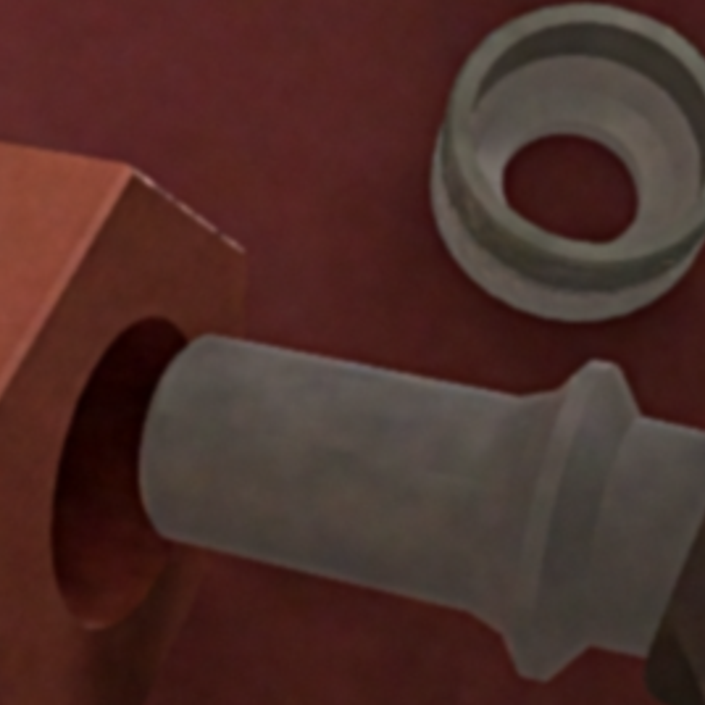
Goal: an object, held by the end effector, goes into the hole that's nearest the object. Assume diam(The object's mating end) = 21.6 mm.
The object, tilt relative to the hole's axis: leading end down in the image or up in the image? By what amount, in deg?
0.1° up

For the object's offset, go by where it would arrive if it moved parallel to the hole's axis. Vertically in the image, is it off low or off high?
High

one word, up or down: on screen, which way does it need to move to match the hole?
down

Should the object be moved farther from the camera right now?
No

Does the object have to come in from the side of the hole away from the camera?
Yes

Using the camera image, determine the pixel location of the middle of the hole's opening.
[131, 473]

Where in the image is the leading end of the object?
[180, 435]

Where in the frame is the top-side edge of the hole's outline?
[165, 317]

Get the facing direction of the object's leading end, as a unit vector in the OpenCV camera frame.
[-0.93, -0.22, 0.30]

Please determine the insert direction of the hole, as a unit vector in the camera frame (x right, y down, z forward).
[-0.93, -0.22, 0.31]

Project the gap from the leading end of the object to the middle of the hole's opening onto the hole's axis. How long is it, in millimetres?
1.9 mm

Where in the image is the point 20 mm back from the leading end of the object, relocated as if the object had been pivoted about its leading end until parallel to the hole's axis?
[419, 487]

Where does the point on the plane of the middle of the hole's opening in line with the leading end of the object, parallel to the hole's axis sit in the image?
[158, 430]
